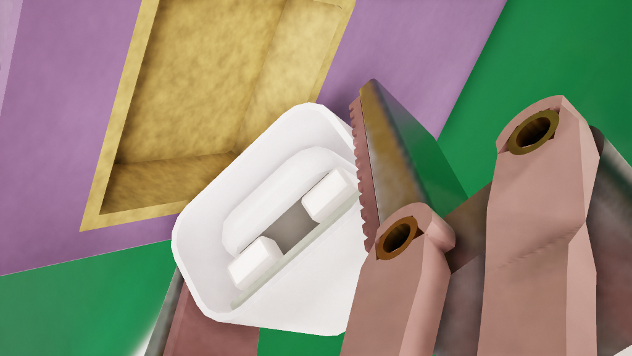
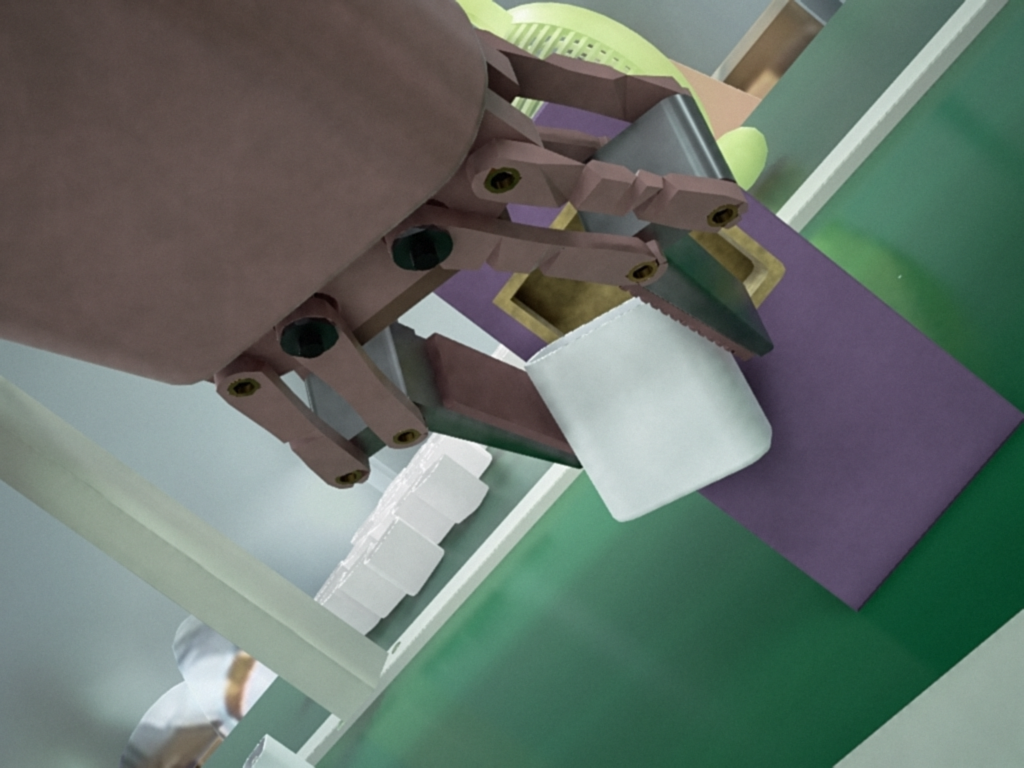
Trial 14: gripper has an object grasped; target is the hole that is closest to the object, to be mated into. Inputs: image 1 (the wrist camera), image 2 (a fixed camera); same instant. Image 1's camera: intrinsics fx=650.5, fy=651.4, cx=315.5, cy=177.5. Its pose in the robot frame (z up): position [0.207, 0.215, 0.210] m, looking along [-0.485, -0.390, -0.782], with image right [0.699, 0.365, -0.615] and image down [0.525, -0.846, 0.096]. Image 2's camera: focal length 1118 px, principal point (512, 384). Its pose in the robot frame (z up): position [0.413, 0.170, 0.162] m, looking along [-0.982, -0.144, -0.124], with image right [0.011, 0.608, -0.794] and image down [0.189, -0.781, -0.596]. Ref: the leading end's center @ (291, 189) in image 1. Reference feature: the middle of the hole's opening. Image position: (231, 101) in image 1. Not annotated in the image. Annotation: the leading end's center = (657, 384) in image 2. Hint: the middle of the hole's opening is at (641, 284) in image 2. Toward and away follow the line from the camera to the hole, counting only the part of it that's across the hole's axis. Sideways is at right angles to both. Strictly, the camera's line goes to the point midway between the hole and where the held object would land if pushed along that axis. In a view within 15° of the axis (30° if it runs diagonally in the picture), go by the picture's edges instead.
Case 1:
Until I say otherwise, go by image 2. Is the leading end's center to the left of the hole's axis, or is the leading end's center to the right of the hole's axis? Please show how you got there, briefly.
Leading end at (657, 384), hole at (641, 284)
Gap along the axis ≈ 10.2 mm
Pushed straight in, it lands at (652, 377)
Its miss has a component of 13.2 px to the right
Scale that way ≈ 3.78 px/mm
Offset = 13.2 / 3.78 = 3.5 mm
=> Right
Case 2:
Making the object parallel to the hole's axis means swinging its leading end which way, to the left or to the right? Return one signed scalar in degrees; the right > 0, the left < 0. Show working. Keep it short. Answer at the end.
Leading end at (657, 384)
20 mm back along its center line: (646, 404)
If it were straight, that would be at (669, 400)
The difference has a component of 22.1 px to the left
At about 4.16 px/mm, that's 22.1 / 4.16 = 5.3 mm
Its back end leans asin(5.3 / 20) = 15° that way, so its leading end points to the right
=> -15
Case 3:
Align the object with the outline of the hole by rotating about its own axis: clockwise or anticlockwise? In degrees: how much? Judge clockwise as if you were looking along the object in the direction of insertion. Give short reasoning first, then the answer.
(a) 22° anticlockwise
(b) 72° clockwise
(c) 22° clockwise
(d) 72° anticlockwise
Across its leading end, its midline runs from (614, 308) to (700, 459)
Matched to the hole, that would run from (589, 328) to (726, 440)
So it's rolled about 22° clockwise
=> a
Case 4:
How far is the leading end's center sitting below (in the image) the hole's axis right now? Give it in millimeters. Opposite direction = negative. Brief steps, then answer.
Leading end at (657, 384), hole at (641, 284)
Gap along the axis ≈ 10.2 mm
Pushed straight in, it lands at (652, 377)
Its miss has a component of 92.7 px toward the bottom of the picture
Scale that way ≈ 3.75 px/mm
Offset = 92.7 / 3.75 = 24.7 mm
=> 24.7
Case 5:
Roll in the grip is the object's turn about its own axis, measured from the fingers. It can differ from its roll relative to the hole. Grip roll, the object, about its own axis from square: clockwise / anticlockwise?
Clockwise
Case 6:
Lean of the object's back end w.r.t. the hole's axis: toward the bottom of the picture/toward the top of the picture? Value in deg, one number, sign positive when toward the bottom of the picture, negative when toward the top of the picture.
4
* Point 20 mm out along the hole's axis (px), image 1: (297, 150)
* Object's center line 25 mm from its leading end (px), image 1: (346, 274)
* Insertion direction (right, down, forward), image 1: [-0.70, -0.53, 0.49]
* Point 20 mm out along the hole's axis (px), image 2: (651, 292)
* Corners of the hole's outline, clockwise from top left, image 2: (623, 150), (772, 269), (657, 412), (509, 299)
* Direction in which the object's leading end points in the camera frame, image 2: [0.26, -0.24, 0.94]
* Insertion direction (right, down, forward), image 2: [-0.01, -0.19, 0.98]
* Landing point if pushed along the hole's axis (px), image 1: (262, 167)
